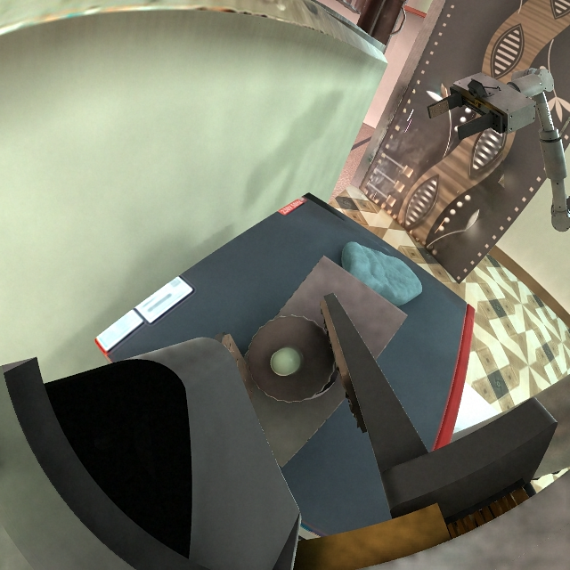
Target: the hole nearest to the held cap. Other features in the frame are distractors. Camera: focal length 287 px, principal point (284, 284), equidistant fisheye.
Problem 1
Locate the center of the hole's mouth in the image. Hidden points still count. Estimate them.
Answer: (302, 363)
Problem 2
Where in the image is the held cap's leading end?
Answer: (293, 357)
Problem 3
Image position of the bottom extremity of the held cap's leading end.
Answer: (293, 399)
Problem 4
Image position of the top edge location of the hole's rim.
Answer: (301, 326)
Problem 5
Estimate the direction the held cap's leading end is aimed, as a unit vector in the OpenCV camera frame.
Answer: [0.18, 0.17, 0.97]
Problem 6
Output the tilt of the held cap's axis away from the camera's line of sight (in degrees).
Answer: 10°
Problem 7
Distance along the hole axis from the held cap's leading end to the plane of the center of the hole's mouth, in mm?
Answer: Unclear from nearly end-on: probably 11 to 26 mm. A side view would help.
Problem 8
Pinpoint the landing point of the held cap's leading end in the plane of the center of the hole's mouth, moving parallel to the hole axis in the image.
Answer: (301, 357)
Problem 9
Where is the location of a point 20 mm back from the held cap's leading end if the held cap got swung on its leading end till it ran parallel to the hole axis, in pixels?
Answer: (282, 357)
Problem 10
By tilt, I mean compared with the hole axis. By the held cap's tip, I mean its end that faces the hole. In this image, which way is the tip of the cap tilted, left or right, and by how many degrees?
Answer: Left, 2 degrees
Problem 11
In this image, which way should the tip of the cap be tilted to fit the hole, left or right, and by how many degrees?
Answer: Right, 2 degrees
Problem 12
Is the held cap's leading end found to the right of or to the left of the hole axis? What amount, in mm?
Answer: Left, 0.3 mm
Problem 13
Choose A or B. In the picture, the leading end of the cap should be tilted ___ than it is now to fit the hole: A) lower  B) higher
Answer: A
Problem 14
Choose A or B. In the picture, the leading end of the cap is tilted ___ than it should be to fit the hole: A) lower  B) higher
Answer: B
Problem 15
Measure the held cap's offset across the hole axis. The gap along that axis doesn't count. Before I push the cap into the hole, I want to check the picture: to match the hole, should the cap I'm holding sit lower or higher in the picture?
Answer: lower
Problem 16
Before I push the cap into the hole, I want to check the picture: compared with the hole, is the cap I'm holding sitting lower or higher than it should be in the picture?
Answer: higher
